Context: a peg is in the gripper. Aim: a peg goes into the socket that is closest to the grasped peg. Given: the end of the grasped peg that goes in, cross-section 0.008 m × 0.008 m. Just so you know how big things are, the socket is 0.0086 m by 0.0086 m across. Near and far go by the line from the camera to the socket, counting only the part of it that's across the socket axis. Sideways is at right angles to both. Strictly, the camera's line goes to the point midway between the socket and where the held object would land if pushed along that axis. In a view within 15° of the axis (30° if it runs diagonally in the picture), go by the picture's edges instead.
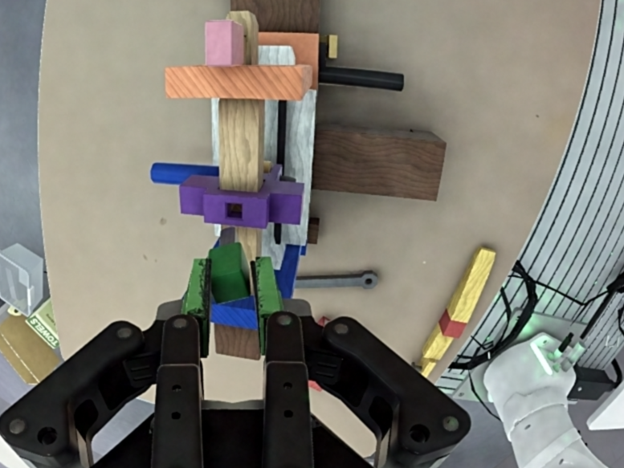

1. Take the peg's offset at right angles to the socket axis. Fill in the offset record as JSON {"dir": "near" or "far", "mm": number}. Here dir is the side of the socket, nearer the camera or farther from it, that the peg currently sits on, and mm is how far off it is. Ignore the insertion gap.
{"dir": "far", "mm": 6.8}

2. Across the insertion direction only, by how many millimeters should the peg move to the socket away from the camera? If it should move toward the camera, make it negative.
-6.8 mm

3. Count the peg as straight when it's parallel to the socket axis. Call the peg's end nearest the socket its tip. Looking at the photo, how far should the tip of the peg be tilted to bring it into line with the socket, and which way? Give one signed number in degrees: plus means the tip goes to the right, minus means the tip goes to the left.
12°

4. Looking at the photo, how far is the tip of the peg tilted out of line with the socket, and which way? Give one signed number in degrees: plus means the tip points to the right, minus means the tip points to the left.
-12°

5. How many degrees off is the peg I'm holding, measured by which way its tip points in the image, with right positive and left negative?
-12°

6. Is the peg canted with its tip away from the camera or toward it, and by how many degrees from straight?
Tip away from the camera, 7°

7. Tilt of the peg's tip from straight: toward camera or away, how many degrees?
Away, 7°

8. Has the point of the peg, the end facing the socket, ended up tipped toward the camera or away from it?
Away from it

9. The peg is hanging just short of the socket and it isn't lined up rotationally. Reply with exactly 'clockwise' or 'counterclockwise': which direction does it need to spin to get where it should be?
clockwise

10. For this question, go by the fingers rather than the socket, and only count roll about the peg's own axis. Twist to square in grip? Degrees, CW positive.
+16°

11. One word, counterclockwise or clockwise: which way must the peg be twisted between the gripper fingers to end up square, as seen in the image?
clockwise
